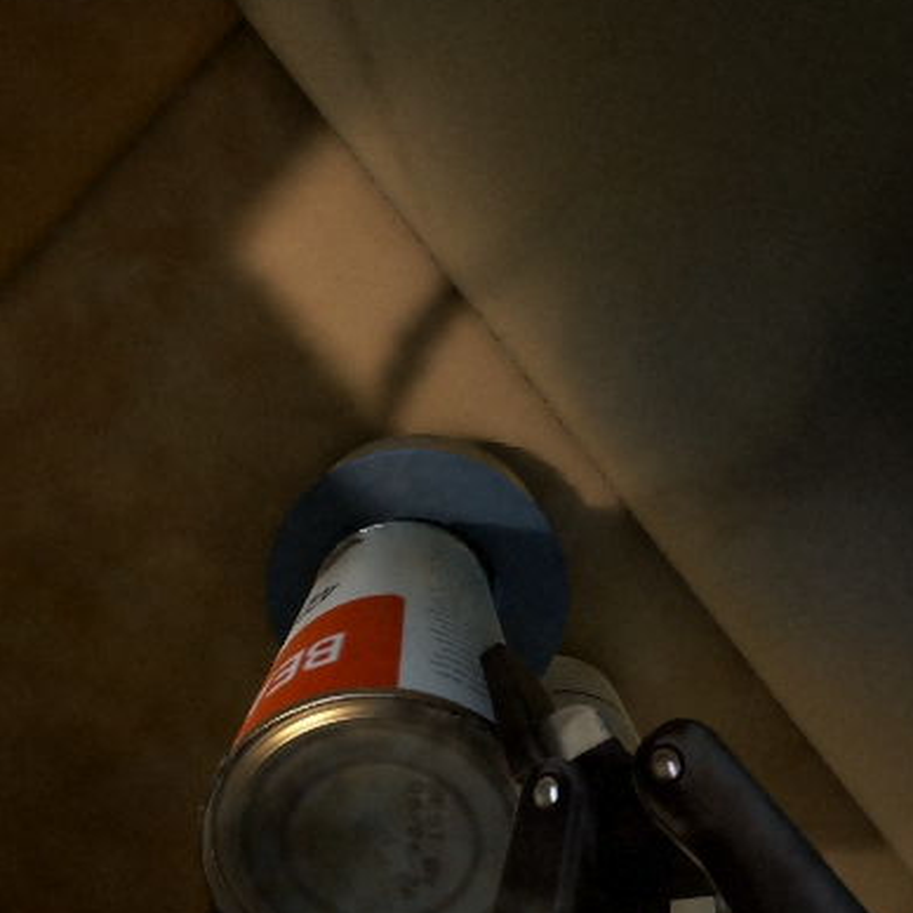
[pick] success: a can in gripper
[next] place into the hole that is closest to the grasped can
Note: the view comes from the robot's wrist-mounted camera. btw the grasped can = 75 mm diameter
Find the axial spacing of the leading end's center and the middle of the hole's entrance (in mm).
10
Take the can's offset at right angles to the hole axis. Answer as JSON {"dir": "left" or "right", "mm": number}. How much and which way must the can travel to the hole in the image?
{"dir": "right", "mm": 4}
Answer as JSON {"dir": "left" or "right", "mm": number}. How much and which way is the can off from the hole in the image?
{"dir": "left", "mm": 4}
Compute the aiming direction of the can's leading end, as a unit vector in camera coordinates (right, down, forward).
[0.02, -0.20, 0.98]
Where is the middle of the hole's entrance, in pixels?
x=413, y=600
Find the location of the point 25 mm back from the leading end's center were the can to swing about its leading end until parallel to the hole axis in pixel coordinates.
x=396, y=637
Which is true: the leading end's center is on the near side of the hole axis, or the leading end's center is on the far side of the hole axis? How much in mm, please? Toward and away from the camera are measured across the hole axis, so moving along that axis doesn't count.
1 mm to the near side
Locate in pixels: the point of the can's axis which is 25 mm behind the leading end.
x=399, y=637
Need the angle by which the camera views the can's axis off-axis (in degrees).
26.5
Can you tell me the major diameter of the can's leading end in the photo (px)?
179
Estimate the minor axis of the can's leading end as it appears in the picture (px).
165
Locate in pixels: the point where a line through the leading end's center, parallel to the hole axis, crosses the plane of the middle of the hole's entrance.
x=404, y=596
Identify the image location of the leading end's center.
x=402, y=606
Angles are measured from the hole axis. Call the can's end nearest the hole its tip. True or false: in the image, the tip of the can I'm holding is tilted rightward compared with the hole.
False
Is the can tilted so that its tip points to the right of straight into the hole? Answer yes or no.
no
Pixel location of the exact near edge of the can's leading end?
x=417, y=521
